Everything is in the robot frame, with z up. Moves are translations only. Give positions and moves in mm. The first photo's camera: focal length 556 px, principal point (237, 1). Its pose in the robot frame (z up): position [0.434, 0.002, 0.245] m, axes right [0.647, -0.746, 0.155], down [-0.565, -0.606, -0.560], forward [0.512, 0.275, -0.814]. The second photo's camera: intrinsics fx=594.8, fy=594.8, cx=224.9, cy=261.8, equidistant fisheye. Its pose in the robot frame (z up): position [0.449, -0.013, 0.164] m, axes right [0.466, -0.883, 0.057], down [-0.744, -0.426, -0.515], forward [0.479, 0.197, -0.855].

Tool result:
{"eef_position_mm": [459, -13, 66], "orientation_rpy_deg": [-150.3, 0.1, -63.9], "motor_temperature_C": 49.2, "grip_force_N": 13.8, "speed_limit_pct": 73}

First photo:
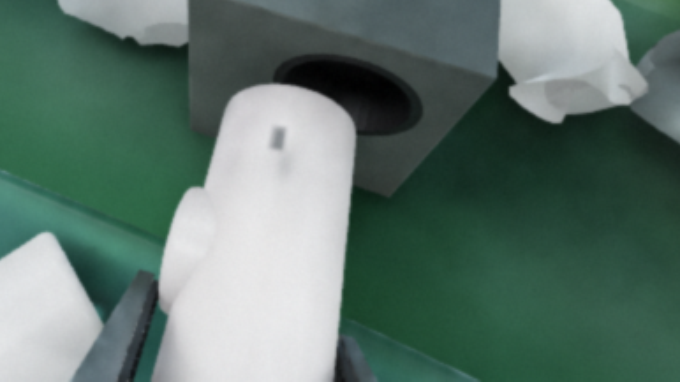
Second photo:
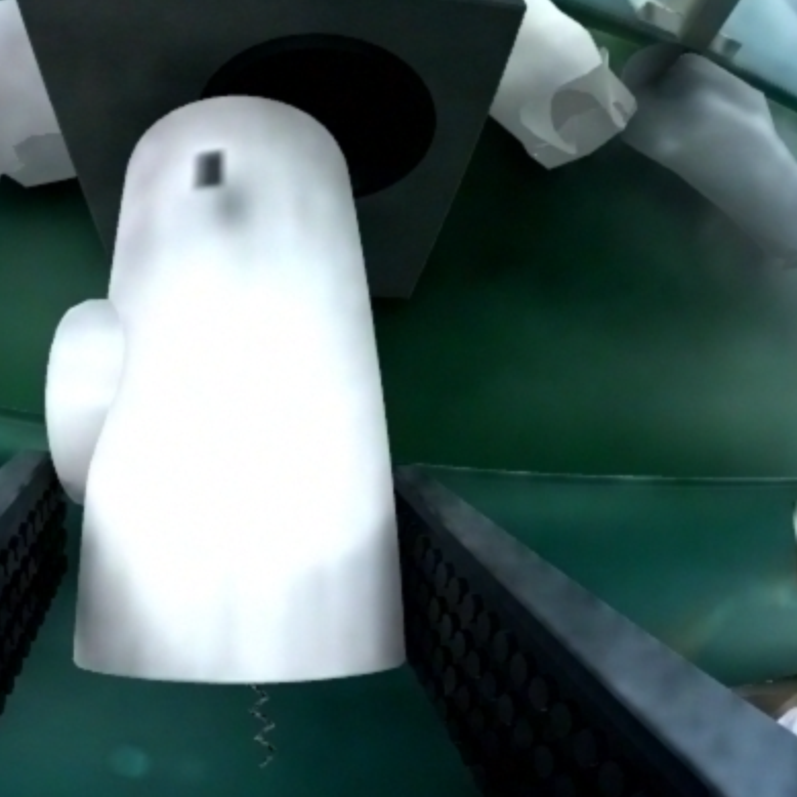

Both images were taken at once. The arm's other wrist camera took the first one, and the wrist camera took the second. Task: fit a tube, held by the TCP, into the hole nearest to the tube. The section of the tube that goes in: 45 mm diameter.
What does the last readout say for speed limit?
73%
